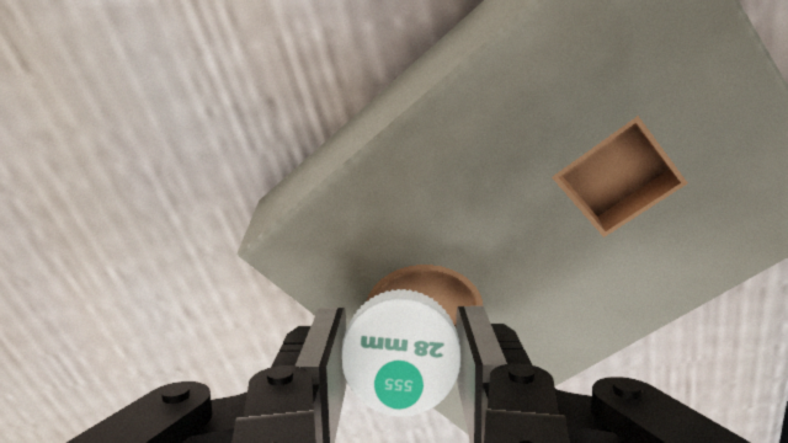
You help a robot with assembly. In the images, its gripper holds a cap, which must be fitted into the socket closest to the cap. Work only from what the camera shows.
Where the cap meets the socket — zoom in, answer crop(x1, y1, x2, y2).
crop(280, 210, 510, 440)
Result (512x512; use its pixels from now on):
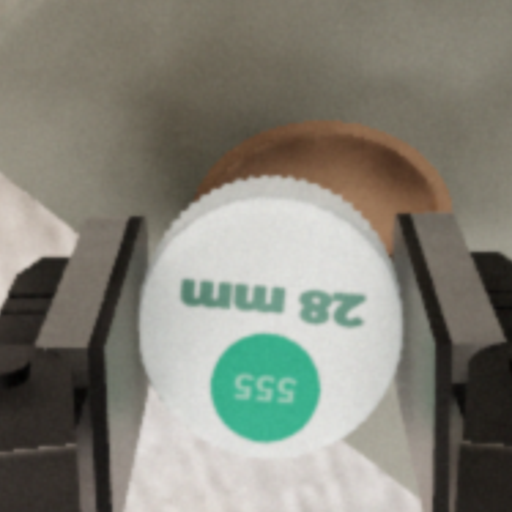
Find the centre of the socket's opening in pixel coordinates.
(321, 227)
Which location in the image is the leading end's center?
(271, 300)
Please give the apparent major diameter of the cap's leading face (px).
253 px
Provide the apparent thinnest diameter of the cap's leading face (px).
250 px
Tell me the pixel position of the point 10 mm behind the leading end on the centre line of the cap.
(271, 319)
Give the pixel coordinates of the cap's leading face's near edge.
(267, 174)
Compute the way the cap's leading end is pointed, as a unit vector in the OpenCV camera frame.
[0.01, 0.00, 1.00]
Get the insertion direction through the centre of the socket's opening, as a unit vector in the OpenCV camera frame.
[0.01, -0.53, 0.85]
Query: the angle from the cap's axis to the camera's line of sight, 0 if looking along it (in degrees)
12 deg
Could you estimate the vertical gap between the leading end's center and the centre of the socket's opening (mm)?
16.5 mm
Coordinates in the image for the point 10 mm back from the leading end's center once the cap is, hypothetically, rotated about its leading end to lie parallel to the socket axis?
(271, 362)
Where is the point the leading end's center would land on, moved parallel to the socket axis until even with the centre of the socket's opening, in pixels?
(271, 212)
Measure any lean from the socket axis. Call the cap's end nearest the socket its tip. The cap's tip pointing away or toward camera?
away
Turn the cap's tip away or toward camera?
toward
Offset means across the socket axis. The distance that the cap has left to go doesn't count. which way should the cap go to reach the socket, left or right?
right
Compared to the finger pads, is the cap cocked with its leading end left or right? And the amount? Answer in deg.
0 deg
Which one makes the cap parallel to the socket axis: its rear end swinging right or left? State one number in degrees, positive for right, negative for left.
-1
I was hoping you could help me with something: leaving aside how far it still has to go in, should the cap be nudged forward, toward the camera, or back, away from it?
back
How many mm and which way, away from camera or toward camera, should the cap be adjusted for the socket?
2.7 mm away from the camera.
